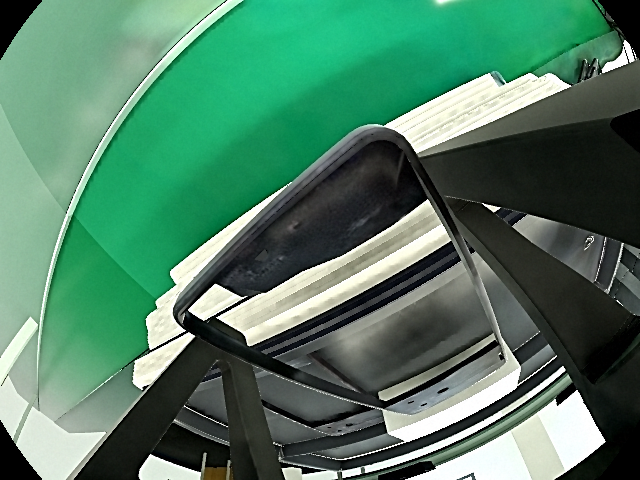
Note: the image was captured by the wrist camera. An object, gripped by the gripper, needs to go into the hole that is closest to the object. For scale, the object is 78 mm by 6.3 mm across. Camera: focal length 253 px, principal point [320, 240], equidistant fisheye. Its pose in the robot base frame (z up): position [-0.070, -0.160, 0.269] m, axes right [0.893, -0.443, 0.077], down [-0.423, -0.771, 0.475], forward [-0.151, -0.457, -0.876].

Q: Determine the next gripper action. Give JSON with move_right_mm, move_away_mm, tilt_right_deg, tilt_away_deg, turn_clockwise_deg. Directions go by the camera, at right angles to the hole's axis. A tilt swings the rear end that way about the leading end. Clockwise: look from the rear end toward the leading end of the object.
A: {"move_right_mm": -3.1, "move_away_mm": 8.1, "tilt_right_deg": 9, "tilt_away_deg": 4, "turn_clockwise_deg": -1}
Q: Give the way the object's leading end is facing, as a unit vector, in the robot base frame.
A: [0.26, -0.96, -0.07]
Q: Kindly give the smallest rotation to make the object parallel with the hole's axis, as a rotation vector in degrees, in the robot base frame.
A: [-4, 0, -9]
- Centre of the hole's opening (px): [454, 390]
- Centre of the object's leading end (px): [458, 389]
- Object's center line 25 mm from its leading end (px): [449, 383]
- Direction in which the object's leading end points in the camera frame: [0.65, 0.60, 0.46]
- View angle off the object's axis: 17°
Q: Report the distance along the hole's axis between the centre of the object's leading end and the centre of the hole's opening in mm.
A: Can't tell exactly at this size: probably 12 to 35 mm. A closer look would settle it.
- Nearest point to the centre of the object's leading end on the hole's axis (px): [450, 381]
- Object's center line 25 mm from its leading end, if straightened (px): [453, 377]
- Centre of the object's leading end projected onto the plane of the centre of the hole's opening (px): [461, 396]
